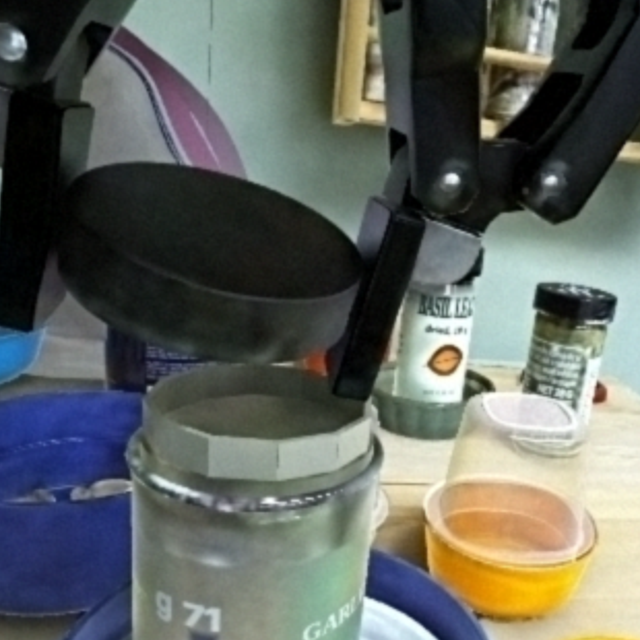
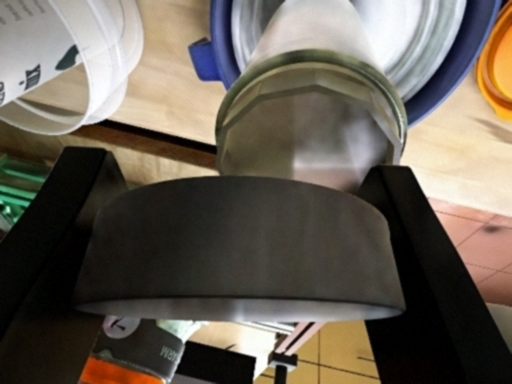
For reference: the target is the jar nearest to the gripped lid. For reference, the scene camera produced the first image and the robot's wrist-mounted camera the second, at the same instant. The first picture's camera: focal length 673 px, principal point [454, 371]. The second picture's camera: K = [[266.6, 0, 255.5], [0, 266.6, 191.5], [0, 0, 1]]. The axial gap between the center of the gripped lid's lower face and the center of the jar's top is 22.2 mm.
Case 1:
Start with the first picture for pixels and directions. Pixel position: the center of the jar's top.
[264, 397]

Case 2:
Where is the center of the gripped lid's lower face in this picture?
[214, 284]

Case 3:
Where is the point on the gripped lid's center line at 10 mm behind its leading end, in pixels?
[225, 235]

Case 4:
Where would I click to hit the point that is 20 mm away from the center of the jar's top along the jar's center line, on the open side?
[269, 299]

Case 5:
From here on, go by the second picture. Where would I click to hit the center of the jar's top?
[302, 174]

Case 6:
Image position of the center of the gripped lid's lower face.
[244, 244]

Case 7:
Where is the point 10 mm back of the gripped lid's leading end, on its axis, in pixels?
[242, 300]

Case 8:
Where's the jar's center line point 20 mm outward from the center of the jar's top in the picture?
[297, 241]

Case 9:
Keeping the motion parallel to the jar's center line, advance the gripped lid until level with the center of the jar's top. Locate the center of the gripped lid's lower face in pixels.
[262, 169]

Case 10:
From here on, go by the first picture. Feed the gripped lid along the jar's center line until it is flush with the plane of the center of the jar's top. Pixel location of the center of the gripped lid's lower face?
[211, 397]

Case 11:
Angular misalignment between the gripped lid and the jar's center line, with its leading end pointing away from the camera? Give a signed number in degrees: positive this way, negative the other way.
17

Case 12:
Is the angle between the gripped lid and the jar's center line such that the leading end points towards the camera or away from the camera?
Away

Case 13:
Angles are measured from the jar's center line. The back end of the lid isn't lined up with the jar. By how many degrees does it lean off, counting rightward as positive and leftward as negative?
+10°

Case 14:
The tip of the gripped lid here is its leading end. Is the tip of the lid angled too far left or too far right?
Too far left
